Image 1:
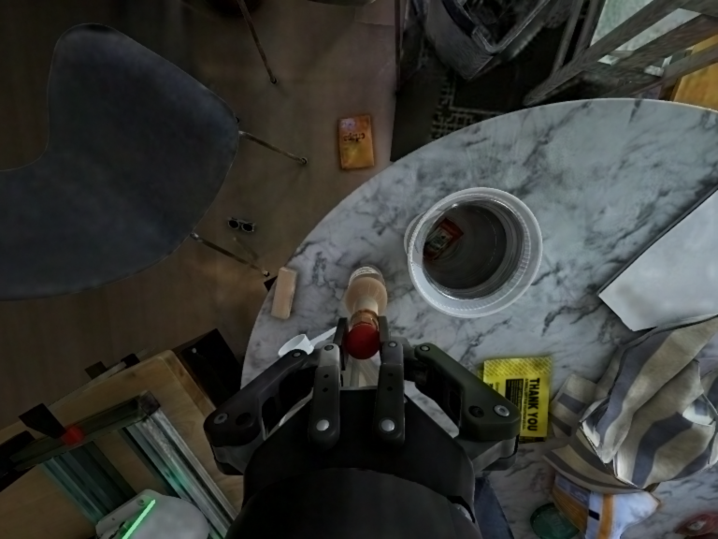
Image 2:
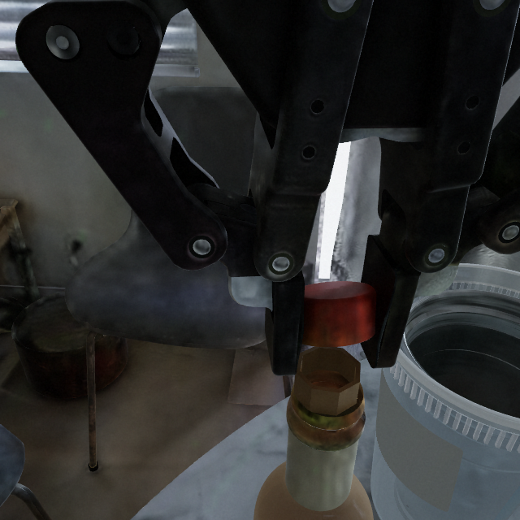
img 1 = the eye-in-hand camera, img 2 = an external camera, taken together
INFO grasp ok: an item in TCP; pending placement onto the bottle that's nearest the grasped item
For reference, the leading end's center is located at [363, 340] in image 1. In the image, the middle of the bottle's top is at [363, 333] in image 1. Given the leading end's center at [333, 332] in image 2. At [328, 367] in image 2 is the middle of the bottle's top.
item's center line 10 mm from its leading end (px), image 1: [362, 341]
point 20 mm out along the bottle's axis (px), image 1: [362, 346]
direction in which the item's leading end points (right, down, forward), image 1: [0.10, 0.16, 0.98]
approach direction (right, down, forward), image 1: [0.05, -0.22, 0.97]
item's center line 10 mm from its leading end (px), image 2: [332, 300]
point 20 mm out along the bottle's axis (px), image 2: [334, 316]
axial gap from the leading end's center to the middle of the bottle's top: 13.1 mm
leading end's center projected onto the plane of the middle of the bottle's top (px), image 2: [329, 364]
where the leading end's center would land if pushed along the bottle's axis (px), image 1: [363, 332]
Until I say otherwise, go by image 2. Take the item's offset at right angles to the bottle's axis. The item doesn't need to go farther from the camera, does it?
No, it doesn't.
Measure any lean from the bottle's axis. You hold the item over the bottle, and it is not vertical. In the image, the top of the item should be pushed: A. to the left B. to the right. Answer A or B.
B
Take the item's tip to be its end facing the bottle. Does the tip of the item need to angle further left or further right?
Further left
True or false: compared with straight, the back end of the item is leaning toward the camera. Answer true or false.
false
